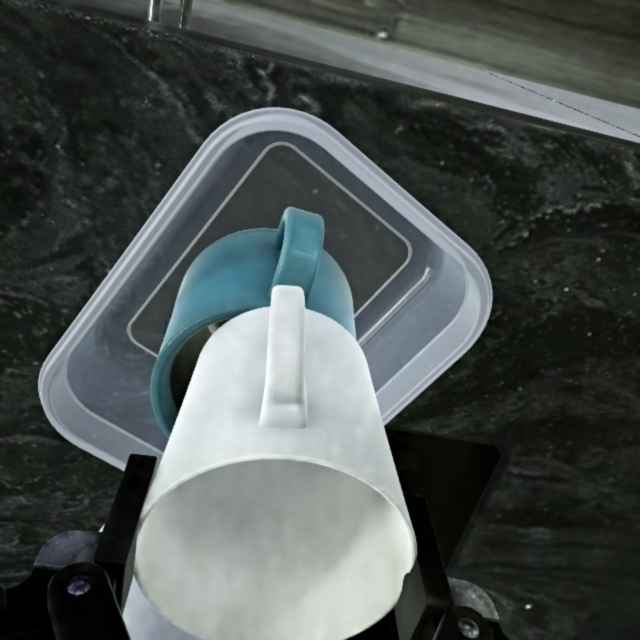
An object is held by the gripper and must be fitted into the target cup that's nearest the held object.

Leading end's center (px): [282, 382]
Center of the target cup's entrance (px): [257, 400]
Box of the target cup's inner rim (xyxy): [158, 316, 353, 473]
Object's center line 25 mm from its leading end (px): [281, 423]
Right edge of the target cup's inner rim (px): [353, 407]
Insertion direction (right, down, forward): [-0.03, -0.48, 0.88]
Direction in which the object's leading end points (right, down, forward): [-0.03, -0.47, 0.88]
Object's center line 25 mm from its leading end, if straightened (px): [281, 424]
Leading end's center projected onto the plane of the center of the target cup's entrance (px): [282, 380]
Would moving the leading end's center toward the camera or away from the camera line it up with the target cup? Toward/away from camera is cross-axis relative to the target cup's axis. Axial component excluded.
Away
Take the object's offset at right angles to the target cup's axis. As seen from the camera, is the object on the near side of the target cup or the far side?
near
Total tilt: 0.7°
